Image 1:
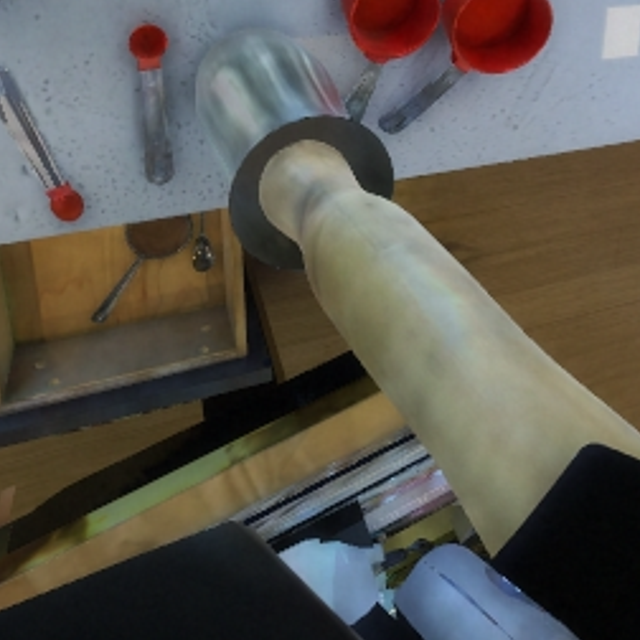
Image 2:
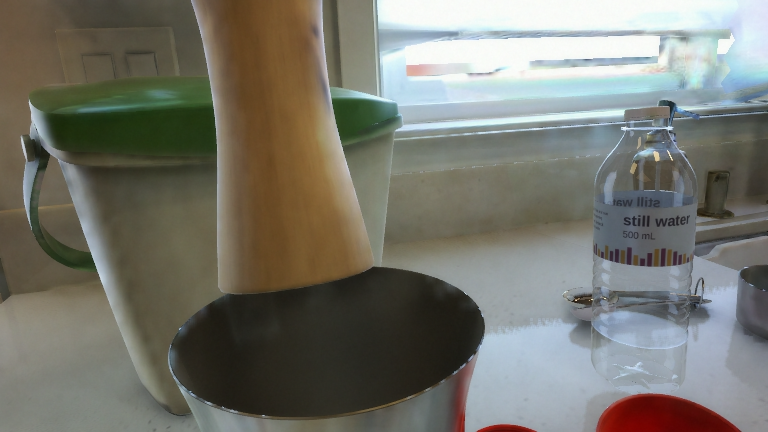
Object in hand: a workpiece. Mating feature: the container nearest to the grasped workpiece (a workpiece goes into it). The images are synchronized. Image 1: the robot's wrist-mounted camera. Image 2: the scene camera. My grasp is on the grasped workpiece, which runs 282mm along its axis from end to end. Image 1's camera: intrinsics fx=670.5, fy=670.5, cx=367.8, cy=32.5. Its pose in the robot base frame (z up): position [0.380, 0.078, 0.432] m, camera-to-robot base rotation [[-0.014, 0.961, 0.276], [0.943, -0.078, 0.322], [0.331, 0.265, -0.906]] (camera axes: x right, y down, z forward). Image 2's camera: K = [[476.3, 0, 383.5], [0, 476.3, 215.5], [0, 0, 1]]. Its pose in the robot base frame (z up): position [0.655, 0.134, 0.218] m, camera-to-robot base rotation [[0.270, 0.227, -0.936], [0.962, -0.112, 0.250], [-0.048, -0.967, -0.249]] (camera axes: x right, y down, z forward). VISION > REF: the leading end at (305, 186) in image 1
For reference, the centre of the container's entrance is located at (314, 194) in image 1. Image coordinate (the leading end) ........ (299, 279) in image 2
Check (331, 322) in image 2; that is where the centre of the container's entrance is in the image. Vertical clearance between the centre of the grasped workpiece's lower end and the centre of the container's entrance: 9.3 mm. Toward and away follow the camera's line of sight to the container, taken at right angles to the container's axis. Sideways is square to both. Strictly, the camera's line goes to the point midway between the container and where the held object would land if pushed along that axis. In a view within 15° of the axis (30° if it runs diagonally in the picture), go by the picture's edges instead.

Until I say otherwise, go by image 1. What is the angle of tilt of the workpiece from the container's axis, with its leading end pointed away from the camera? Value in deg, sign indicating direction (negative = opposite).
14

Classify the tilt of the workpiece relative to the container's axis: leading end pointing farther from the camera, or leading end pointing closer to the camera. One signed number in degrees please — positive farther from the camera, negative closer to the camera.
14

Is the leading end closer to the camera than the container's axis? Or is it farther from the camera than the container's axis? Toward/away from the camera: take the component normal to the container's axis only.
closer

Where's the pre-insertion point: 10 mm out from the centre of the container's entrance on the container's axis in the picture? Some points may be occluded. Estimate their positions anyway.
(320, 205)

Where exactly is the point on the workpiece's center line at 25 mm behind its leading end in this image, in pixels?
(317, 201)

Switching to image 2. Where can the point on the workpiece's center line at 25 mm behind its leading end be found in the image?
(286, 190)

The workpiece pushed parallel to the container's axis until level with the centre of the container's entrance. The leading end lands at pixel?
(302, 310)

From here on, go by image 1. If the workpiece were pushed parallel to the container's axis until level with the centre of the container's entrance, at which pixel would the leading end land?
(300, 177)

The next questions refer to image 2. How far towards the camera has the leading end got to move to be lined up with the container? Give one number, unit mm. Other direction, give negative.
9.4

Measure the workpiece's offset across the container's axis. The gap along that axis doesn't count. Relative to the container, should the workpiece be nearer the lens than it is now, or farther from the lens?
Nearer
